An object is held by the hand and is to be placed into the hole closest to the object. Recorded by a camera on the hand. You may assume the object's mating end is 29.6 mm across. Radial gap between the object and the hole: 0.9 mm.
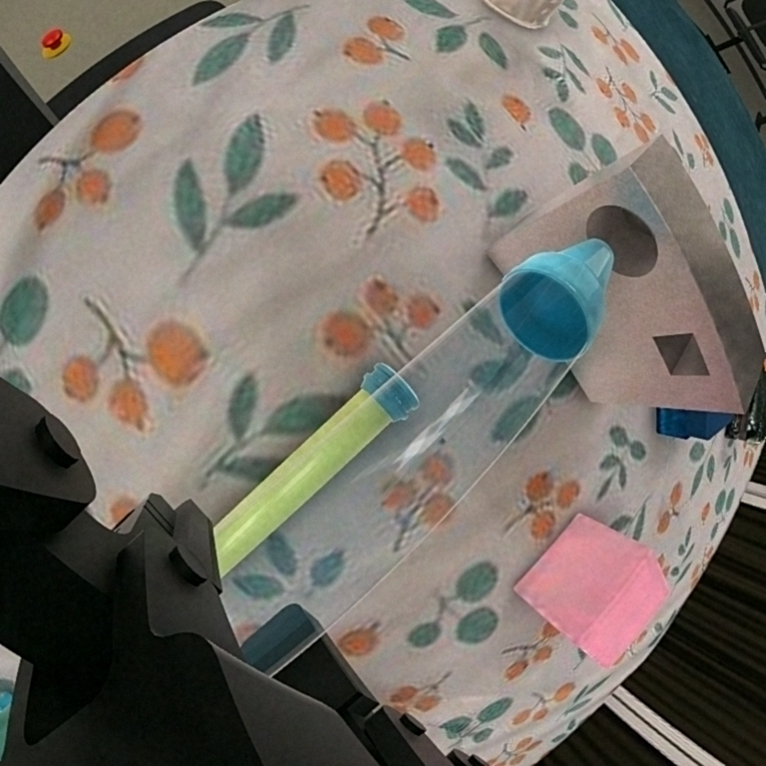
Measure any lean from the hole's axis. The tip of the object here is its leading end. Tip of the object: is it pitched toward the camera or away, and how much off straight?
Away, 12°
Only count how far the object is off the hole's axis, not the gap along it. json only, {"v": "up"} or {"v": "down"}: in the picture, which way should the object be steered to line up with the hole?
{"v": "down"}
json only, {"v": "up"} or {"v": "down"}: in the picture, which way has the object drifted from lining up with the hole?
{"v": "up"}
